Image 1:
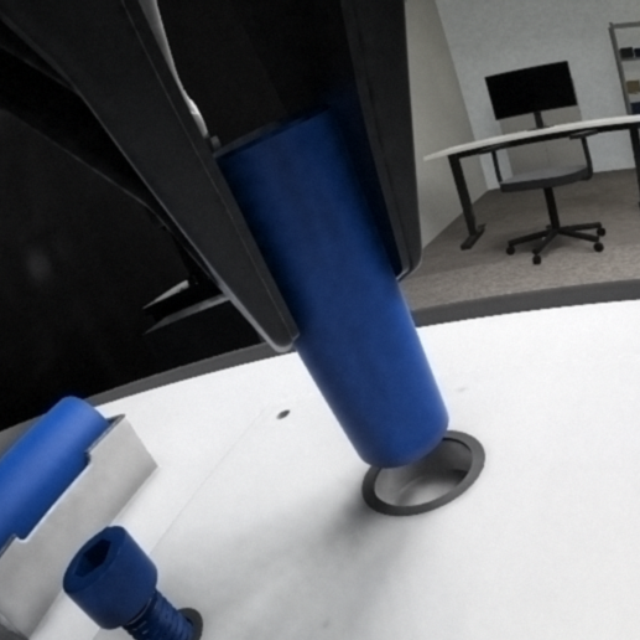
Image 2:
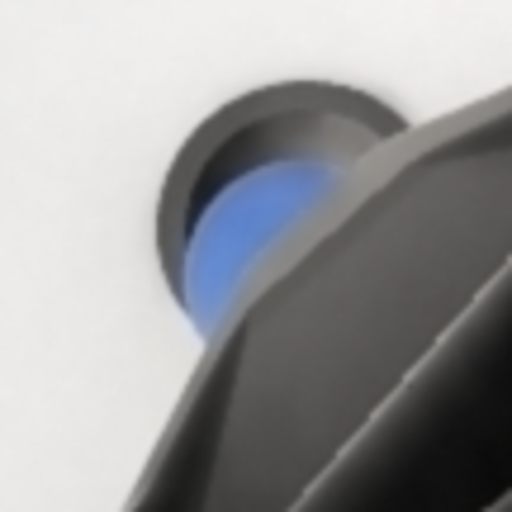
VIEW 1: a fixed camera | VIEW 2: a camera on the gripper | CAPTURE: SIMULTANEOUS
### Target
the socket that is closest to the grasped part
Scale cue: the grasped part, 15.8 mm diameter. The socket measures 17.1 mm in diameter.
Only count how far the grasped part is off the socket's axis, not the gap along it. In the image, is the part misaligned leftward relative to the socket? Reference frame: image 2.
Yes
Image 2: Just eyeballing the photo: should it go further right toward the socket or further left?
It should go further right.
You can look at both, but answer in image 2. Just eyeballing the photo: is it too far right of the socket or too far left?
It's too far left.
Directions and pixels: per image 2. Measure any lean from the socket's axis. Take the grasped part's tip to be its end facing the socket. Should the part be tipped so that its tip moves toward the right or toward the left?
Its tip should move toward the right.
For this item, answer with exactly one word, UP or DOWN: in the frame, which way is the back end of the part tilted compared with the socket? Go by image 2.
UP
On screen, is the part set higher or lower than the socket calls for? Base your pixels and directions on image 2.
lower
